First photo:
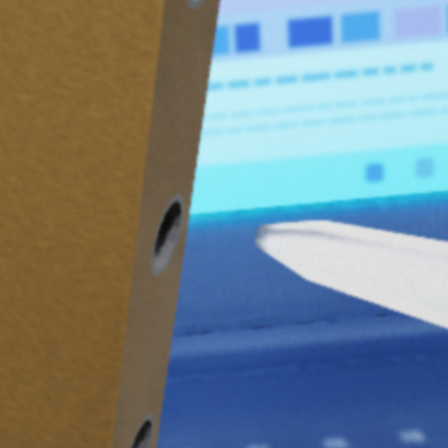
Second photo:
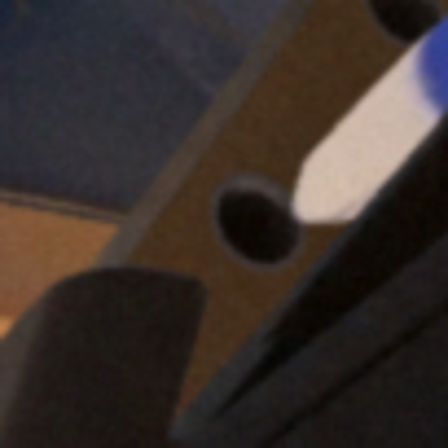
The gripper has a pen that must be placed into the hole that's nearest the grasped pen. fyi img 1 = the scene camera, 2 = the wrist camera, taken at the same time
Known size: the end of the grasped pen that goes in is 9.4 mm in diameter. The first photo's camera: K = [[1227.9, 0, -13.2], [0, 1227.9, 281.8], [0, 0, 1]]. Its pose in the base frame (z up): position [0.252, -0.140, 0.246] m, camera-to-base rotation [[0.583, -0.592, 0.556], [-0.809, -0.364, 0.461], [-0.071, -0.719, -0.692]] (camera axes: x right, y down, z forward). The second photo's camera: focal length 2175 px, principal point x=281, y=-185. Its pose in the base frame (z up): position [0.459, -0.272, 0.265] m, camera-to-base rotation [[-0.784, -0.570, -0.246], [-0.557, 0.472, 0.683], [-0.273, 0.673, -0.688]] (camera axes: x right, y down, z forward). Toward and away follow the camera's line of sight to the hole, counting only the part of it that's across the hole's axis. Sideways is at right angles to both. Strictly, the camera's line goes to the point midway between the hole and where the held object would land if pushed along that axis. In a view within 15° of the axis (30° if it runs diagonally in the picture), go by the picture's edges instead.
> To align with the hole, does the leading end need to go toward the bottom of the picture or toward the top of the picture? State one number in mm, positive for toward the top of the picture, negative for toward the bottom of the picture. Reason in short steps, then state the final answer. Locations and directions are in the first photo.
Leading end at x=258, y=235, hole at x=167, y=235
Gap along the axis ≈ 13.5 mm
Pushed straight in, it lands at x=167, y=209
Its miss has a component of 24.5 px toward the top of the picture
Scale that way ≈ 6.91 px/mm
Offset = 24.5 / 6.91 = 3.5 mm
So: -3.5
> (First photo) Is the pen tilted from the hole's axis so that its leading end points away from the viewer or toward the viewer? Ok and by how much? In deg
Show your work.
If it were straight, the pen would be seen about 79° from end-on
It's seen about 76° from end-on
Its rear end leans 79 - 76 = 3° toward the viewer, so its leading end points away from the viewer
So: Away, 3°
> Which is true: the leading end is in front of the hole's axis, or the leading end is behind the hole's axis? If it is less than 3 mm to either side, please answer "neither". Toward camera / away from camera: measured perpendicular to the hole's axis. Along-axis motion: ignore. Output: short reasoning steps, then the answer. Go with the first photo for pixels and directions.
The first photo: leading end at x=258, y=235, hole at x=167, y=235
The second photo: leading end at x=302, y=211, hole at x=258, y=221
Let g be the gap along the axis, d the offset away from the first photo's camera, and s the offset downward in the first photo
s ≈ -3.5 mm
In the first photo it looks 12.0 mm out along the axis: 0.96 g + 0.26 d = 12.0
In the second photo it looks 2.4 mm across the axis (down is positive): -0.94 d + 0.34 s = 2.4
Solving: g = 13.5 mm, d = -3.8 mm
So: In front
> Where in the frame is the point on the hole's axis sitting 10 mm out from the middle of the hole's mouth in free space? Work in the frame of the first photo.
x=232, y=254
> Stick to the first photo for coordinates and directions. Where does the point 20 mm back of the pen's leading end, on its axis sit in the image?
x=403, y=272
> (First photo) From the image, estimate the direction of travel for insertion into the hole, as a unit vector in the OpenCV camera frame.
[-0.88, -0.28, 0.39]
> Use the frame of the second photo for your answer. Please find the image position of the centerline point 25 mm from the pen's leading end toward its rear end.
x=415, y=119
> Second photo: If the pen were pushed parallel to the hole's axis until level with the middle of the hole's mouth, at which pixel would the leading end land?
x=248, y=259
